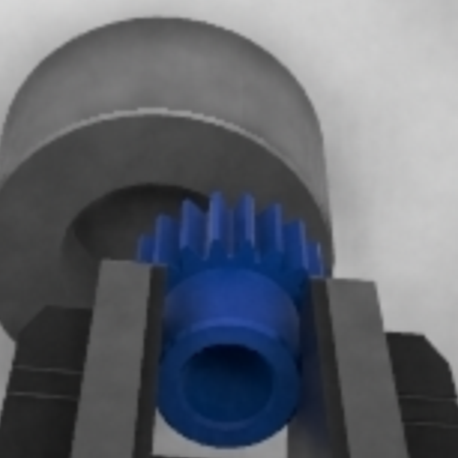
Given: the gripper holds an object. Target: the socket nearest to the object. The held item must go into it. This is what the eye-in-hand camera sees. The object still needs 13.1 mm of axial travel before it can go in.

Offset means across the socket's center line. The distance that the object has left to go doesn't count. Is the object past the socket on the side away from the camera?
No
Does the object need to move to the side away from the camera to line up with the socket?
Yes
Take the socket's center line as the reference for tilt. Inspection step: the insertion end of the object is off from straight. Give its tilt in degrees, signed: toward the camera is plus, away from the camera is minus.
-6°
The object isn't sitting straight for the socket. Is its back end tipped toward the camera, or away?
Toward
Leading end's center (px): (227, 280)
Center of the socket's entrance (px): (155, 265)
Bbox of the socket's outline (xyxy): [58, 183, 252, 342]
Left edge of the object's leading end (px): (128, 277)
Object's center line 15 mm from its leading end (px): (227, 354)
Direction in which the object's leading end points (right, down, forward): [-0.01, -0.36, 0.93]
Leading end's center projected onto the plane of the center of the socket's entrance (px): (227, 215)
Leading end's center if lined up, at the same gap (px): (151, 332)
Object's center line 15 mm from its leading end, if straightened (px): (227, 367)
